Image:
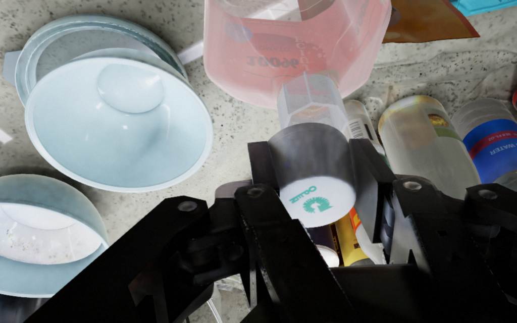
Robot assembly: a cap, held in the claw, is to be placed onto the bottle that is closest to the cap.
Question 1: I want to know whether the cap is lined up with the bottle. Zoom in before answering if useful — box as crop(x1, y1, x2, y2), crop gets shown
crop(220, 50, 410, 240)
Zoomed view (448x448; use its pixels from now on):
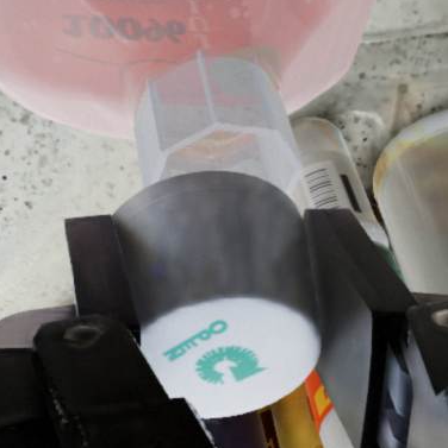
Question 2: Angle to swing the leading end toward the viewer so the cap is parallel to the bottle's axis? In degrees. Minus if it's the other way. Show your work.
If it were straight, the cap would be seen about 47° from end-on
It's seen about 47° from end-on
Its rear end leans 47 - 47 = 0°
=> 0
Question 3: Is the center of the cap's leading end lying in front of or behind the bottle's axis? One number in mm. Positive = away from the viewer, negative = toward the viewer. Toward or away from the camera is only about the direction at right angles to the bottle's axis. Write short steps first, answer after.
Leading end at (200, 245), bottle at (223, 183)
Gap along the axis ≈ 17.2 mm
Pushed straight on, it lands at (185, 173)
Its miss has a component of 17.9 px toward the viewer
Scale that way ≈ 4.26 px/mm
Offset = 17.9 / 4.26 = 4.2 mm
=> -4.2
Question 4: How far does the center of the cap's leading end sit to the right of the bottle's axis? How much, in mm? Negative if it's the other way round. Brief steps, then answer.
Leading end at (200, 245), bottle at (223, 183)
Gap along the axis ≈ 17.2 mm
Pushed straight on, it lands at (185, 173)
Its miss has a component of 35.0 px to the left
Scale that way ≈ 5.91 px/mm
Offset = 35.0 / 5.91 = 5.9 mm
=> -5.9
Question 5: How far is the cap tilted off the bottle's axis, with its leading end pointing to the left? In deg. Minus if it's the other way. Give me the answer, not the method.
-1
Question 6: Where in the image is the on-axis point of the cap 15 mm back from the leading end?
(213, 317)
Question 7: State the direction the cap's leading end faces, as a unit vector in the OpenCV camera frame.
[-0.06, -0.73, 0.68]
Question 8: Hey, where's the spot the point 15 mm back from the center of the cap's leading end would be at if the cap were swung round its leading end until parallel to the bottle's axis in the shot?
(215, 317)
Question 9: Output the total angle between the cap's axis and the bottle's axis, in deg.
1 deg
